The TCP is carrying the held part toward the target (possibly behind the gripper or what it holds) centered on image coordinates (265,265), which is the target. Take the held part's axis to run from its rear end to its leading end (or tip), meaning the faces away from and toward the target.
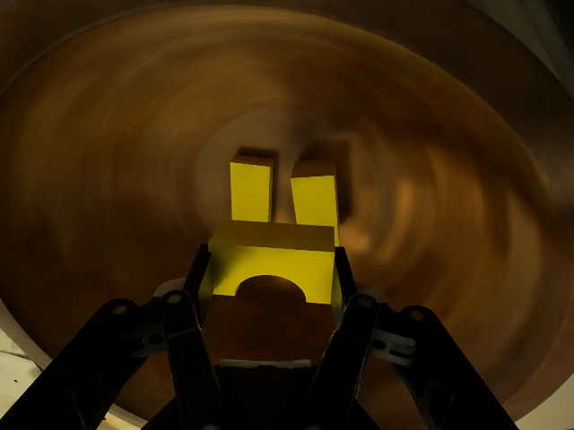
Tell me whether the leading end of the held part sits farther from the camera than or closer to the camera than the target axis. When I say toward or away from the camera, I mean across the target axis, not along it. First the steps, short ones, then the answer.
Leading end at (278, 246), target at (265, 265)
Gap along the axis ≈ 3.9 mm
Pushed straight in, it lands at (279, 242)
Its miss has a component of 26.5 px closer to the camera
Scale that way ≈ 1.31 px/mm
Offset = 26.5 / 1.31 = 20.2 mm
Final answer: Closer
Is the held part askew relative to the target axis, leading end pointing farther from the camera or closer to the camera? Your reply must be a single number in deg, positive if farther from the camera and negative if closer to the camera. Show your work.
If it were straight, the held part would be seen about 39° from end-on
It's seen about 29° from end-on
Its rear end leans 39 - 29 = 10° closer to the camera, so its leading end points farther from the camera
Final answer: +10
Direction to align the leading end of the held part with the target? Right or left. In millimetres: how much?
Left, 4.3 mm
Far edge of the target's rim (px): (236, 380)
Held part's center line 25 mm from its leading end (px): (271, 269)
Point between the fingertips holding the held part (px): (273, 255)
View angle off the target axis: 42 degrees
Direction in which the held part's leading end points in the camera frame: [0.11, -0.38, 0.92]
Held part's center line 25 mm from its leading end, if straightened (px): (270, 276)
